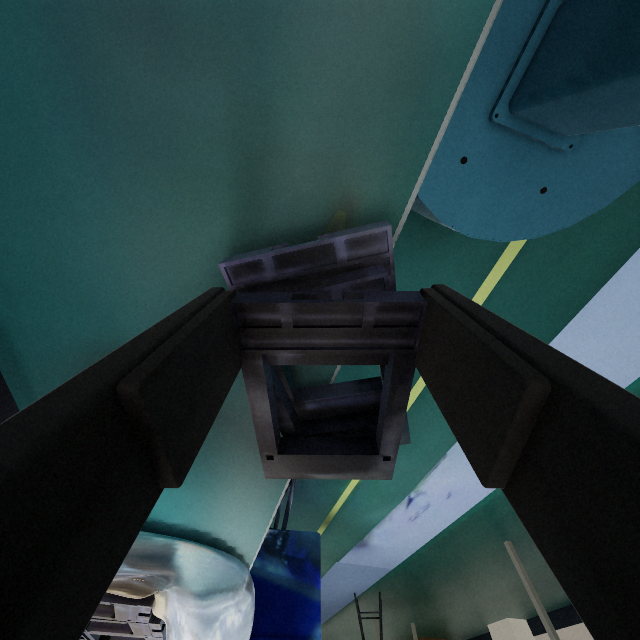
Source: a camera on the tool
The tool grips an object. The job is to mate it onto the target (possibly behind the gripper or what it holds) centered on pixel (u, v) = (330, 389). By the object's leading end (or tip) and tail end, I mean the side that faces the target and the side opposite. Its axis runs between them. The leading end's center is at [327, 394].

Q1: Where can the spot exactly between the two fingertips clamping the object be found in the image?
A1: [327, 324]

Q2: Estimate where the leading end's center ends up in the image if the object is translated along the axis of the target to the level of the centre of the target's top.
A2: [327, 390]

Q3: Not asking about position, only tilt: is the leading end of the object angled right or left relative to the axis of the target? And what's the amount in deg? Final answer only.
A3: 0 degrees

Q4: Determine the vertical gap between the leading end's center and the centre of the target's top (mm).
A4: 1.9 mm

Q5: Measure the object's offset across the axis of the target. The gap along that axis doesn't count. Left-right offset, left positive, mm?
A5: 0.9 mm

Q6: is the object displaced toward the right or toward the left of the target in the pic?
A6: toward the left

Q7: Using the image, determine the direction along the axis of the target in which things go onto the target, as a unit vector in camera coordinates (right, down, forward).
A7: [0.01, -0.51, 0.86]

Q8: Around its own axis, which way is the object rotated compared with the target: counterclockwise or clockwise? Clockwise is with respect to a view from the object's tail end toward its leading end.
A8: Clockwise

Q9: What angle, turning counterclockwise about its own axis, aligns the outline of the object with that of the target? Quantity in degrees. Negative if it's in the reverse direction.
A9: +14

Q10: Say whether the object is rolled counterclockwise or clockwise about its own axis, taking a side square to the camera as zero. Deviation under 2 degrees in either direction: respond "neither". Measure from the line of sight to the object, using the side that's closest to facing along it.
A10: neither

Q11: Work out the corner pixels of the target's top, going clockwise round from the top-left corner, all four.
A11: [214, 312], [389, 271], [411, 443], [294, 460]

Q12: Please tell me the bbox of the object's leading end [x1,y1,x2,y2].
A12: [236, 290, 419, 461]

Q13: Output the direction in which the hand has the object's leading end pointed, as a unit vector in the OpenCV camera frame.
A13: [0.02, -0.48, 0.88]

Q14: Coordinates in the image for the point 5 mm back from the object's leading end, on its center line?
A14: [327, 405]

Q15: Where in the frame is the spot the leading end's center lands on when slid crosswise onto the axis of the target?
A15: [330, 393]

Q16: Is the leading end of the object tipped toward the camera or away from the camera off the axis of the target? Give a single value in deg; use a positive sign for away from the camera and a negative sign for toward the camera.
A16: +2

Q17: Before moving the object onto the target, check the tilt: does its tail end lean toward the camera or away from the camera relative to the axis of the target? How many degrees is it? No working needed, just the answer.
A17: Toward, 2 degrees
